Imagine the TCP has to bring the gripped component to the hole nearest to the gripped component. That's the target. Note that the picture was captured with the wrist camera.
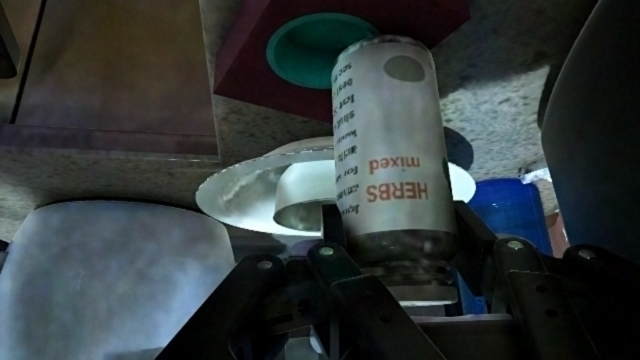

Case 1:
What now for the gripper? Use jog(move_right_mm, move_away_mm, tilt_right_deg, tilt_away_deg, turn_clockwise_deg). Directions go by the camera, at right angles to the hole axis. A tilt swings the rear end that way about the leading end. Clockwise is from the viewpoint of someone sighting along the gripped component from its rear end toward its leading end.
jog(-24.7, -7.1, 0, -1, 0)
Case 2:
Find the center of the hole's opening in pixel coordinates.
(325, 55)
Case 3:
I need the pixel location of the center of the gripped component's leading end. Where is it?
(381, 64)
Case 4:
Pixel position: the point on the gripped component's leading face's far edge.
(380, 89)
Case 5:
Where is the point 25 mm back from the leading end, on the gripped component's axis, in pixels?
(385, 112)
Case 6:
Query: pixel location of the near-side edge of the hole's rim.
(319, 19)
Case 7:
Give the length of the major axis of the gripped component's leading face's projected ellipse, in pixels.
97
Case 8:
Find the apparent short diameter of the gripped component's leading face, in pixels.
56
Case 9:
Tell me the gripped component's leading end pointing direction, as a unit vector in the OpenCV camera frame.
[-0.02, -0.94, 0.34]
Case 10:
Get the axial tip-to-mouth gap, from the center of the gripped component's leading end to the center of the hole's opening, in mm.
2.1
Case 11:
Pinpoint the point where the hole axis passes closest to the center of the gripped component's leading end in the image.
(325, 59)
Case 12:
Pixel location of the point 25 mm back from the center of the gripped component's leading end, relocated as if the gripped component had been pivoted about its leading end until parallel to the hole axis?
(385, 112)
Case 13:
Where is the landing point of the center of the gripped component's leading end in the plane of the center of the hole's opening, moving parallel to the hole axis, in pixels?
(380, 60)
